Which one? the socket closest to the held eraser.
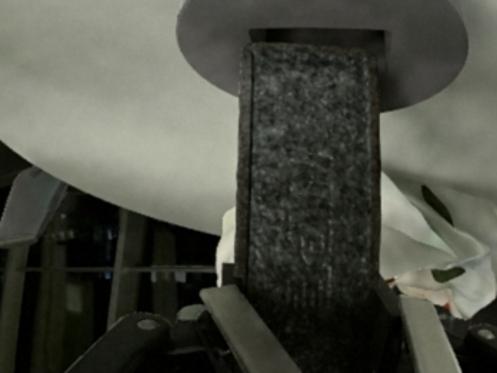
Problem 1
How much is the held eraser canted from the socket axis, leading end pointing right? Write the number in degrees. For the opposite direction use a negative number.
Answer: -3
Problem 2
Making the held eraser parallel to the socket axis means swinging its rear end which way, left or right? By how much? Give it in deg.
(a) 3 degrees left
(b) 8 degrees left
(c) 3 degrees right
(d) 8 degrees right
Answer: a
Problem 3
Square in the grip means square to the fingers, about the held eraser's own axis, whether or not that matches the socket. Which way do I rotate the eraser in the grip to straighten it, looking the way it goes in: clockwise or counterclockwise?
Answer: clockwise
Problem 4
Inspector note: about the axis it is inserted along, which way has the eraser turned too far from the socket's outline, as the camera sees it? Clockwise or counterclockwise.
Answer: clockwise
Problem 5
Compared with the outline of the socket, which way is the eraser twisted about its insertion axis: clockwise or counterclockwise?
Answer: It's twisted clockwise.
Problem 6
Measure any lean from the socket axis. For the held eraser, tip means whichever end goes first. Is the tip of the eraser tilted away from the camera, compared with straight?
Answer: No
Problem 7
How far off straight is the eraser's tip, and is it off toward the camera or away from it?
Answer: 8°, toward the camera
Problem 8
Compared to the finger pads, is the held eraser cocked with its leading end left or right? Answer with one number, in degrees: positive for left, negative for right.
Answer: 0
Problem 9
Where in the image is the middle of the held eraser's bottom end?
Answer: (305, 60)
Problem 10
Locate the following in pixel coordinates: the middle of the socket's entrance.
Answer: (321, 54)
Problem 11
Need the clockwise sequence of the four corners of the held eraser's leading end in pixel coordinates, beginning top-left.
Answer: (244, 40), (373, 47), (356, 79), (246, 74)
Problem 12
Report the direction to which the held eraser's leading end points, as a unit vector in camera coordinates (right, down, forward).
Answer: [0.04, -1.00, -0.02]
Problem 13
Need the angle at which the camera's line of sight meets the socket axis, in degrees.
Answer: 56
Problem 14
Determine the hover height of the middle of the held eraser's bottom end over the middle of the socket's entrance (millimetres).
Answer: 3.7
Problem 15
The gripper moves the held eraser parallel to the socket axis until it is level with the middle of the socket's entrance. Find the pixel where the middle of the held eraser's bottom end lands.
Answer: (305, 52)
